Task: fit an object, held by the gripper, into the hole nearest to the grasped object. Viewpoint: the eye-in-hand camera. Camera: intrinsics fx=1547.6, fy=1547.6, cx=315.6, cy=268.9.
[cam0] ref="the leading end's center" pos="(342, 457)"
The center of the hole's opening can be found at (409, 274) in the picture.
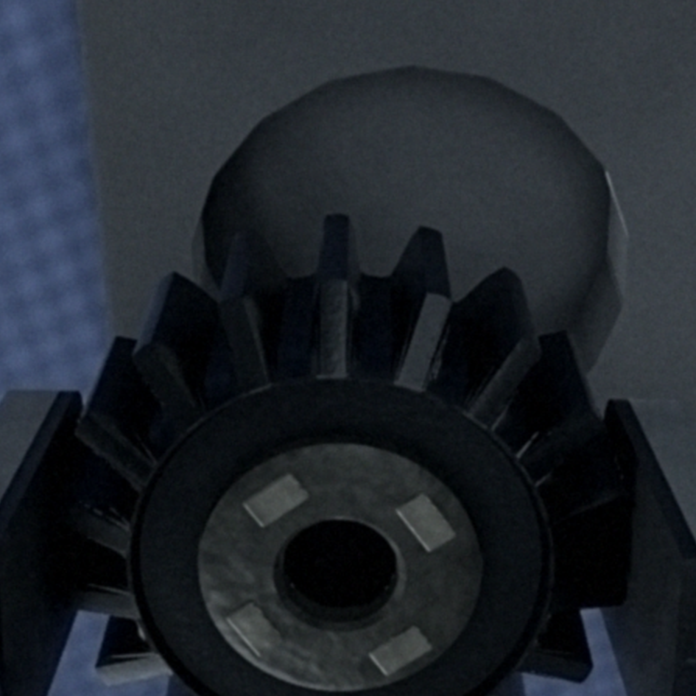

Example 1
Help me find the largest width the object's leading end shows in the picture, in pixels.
511 px
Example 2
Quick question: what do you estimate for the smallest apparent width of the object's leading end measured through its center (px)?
462 px
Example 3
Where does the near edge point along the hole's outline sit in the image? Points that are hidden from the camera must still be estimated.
(403, 65)
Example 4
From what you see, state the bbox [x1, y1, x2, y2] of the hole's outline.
[193, 65, 626, 457]
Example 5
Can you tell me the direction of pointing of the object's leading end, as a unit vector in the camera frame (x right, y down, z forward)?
[0.03, -0.34, 0.94]
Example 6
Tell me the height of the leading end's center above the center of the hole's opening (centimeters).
3.71 cm
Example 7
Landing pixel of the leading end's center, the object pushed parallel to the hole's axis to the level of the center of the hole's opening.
(343, 288)
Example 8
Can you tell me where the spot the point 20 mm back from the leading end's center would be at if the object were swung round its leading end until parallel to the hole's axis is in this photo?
(342, 582)
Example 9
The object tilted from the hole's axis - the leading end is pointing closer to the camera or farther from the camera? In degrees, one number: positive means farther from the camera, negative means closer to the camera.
7
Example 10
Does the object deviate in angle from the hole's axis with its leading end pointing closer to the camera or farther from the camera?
Farther
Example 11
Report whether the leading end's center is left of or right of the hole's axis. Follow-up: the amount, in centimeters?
Left, 0.81 cm
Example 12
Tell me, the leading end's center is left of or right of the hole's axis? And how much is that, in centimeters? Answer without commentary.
Left, 0.81 cm
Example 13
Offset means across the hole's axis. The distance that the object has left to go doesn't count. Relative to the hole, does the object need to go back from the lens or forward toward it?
Forward toward the lens, 1.6 mm.
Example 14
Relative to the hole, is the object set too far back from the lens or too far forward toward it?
Too far back from the lens, 1.6 mm.
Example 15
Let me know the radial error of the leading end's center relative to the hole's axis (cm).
0.82 cm
